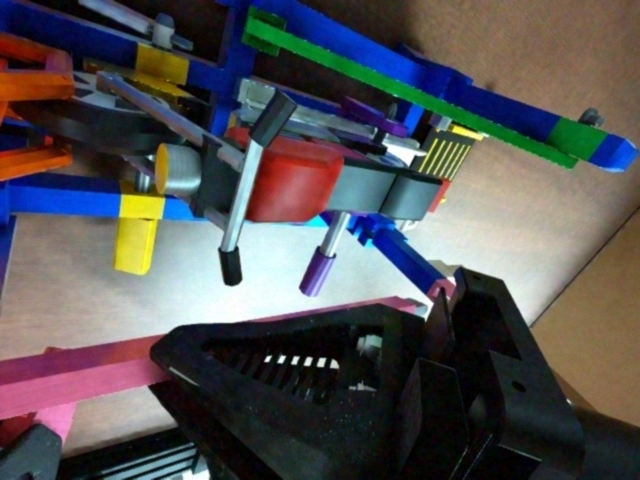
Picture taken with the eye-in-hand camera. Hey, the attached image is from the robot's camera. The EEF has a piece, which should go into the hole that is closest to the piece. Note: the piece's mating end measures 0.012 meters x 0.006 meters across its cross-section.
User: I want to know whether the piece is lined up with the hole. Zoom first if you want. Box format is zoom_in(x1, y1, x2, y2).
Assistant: zoom_in(390, 250, 490, 350)
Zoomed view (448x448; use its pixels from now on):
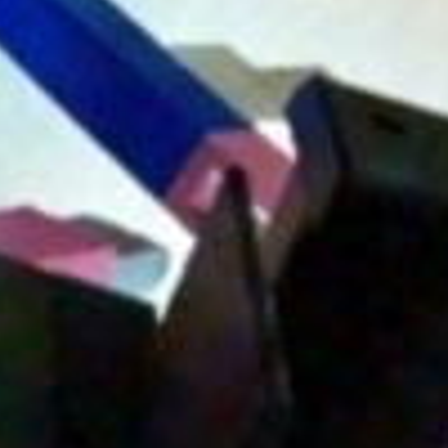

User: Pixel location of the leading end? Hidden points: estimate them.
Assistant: x=140, y=248

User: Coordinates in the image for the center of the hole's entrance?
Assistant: x=249, y=233

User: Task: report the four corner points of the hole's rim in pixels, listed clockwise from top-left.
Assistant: x=215, y=168, x=314, y=260, x=284, y=300, x=188, y=208

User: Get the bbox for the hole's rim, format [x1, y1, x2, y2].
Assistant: [188, 168, 314, 300]

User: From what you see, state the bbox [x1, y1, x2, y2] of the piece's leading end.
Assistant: [105, 217, 176, 280]

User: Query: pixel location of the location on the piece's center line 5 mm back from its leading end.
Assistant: x=113, y=253

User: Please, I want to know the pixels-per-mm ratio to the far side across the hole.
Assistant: 7.1

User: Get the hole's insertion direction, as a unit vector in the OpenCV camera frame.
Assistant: [0.80, 0.02, 0.60]

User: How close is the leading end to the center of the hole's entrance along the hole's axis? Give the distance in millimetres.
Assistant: 8 mm

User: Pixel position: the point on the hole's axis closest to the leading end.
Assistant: x=210, y=239

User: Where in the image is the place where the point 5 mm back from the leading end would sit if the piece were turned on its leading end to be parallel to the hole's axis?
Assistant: x=114, y=252

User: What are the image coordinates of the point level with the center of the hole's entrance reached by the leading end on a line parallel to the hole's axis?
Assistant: x=179, y=241

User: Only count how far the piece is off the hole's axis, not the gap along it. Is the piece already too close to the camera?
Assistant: No

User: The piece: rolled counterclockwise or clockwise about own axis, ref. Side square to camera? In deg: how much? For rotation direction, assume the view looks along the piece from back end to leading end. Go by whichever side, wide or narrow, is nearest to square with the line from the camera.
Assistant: clockwise, 29°

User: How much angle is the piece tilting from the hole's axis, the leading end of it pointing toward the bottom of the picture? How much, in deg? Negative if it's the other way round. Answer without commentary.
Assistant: -2

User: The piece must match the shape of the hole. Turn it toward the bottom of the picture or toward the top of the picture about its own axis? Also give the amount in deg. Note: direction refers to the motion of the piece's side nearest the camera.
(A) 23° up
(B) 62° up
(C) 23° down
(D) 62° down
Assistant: C
